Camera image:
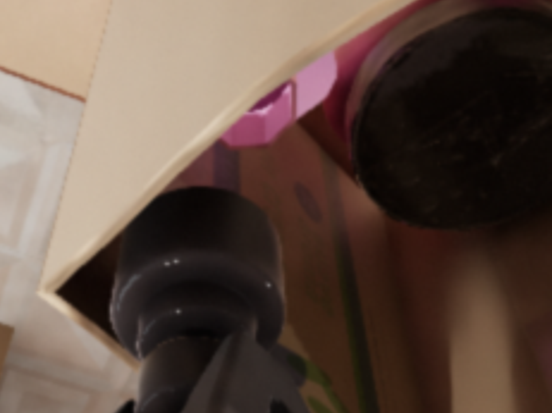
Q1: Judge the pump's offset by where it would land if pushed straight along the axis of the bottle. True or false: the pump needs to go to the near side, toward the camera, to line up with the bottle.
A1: False
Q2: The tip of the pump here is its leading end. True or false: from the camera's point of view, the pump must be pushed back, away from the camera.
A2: True
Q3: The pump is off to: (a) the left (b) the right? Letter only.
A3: a
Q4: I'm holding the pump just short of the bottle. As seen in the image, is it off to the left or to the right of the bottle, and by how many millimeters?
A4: To the left, 10 mm
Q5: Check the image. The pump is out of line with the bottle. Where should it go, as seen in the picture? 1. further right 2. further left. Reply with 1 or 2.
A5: 1
